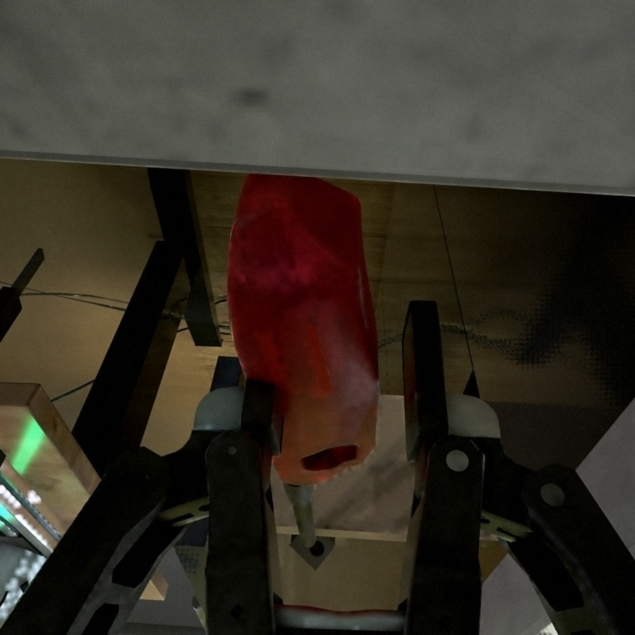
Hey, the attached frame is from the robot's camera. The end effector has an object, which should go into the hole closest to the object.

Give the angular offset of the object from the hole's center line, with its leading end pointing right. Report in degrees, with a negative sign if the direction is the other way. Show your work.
Leading end at (308,539)
50 mm back along its center line: (305,520)
If it were straight, that would be at (307,533)
The difference has a component of 1.5 px left
At about 1.78 px/mm, that's 1.5 / 1.78 = 0.8 mm
Its tail end leans asin(0.8 / 50) = 1° that way, so its leading end points right
Answer: 1
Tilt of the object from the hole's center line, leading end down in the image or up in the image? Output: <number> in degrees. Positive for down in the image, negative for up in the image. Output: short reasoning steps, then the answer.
Leading end at (308,539)
50 mm back along its center line: (305,520)
If it were straight, that would be at (307,533)
The difference has a component of 13.8 px up in the image
At about 1.92 px/mm, that's 13.8 / 1.92 = 7.2 mm
Its tail end leans asin(7.2 / 50) = 8° that way, so its leading end points down in the image
Answer: 8
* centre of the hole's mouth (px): (316,548)
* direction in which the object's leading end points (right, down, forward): [0.02, 0.58, 0.82]
